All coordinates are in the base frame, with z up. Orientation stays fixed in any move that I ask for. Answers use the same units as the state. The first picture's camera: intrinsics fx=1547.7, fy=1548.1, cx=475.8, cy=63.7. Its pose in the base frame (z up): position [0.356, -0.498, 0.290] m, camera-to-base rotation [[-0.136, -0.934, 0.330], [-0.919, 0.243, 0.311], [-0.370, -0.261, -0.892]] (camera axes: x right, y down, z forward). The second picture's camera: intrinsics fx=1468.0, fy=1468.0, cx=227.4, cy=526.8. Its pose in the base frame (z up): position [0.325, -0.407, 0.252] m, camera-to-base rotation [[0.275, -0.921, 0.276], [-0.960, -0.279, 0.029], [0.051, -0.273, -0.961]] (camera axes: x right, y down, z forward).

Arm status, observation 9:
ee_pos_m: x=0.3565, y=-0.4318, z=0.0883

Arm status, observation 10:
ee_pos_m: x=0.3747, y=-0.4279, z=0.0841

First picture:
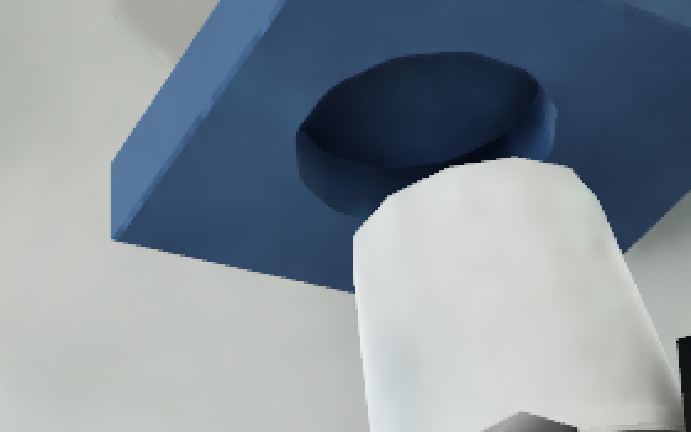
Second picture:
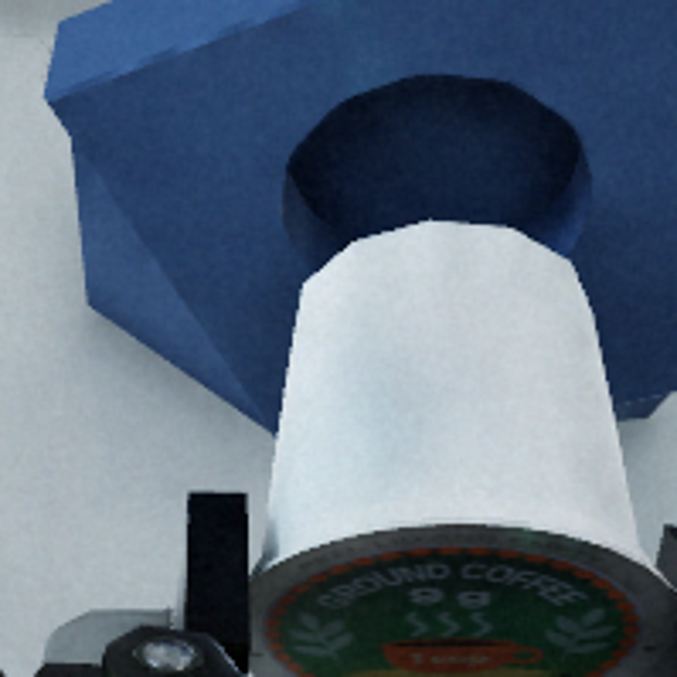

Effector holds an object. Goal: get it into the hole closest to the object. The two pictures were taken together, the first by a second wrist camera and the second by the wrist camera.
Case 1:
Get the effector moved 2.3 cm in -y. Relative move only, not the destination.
x=0.0000, y=-0.0230, z=0.0000
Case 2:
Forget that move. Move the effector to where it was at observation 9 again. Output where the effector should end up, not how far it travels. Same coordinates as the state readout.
x=0.3565, y=-0.4318, z=0.0883
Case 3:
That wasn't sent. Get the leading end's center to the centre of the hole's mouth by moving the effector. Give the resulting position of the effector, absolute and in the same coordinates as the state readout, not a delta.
x=0.3885, y=-0.4233, z=0.0865
